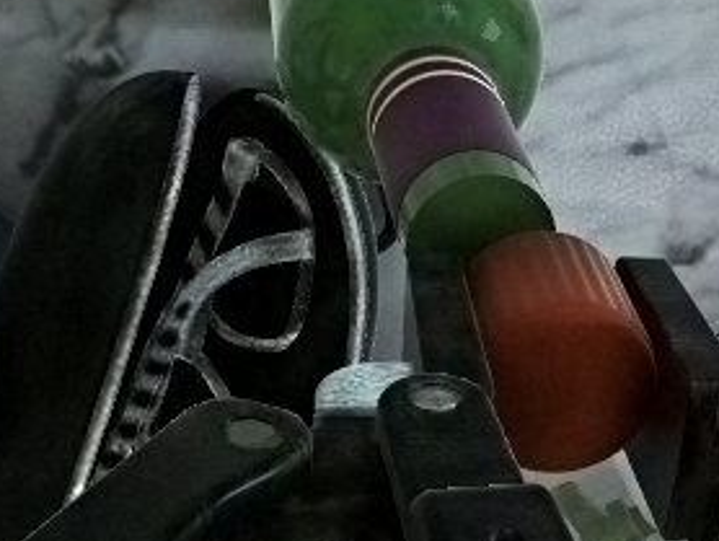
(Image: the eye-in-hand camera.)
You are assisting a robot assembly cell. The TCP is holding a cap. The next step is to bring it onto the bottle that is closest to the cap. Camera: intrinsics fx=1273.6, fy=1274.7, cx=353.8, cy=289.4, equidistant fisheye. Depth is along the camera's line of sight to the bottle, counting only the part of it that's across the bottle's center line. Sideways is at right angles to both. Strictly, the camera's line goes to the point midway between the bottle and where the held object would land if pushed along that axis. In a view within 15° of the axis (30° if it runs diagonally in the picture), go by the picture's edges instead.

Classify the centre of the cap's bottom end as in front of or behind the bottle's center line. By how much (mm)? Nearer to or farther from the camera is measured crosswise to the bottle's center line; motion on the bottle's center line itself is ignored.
behind, 9 mm

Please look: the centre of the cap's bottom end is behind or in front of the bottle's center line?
behind

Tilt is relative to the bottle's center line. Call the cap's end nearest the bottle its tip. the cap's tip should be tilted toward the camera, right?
yes

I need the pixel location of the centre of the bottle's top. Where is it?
(481, 244)

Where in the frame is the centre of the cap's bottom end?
(535, 312)

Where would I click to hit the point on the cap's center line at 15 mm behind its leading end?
(555, 367)

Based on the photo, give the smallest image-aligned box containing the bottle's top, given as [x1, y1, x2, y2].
[405, 174, 556, 311]

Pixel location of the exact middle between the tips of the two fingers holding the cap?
(530, 324)

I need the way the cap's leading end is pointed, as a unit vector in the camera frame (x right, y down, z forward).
[-0.03, -0.43, 0.90]

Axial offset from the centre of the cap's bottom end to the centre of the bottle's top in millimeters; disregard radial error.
6 mm

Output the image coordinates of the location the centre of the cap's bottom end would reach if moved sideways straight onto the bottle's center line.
(489, 265)

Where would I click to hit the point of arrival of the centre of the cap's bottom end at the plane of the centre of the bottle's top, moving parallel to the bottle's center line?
(527, 291)

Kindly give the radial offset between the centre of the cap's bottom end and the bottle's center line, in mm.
10 mm
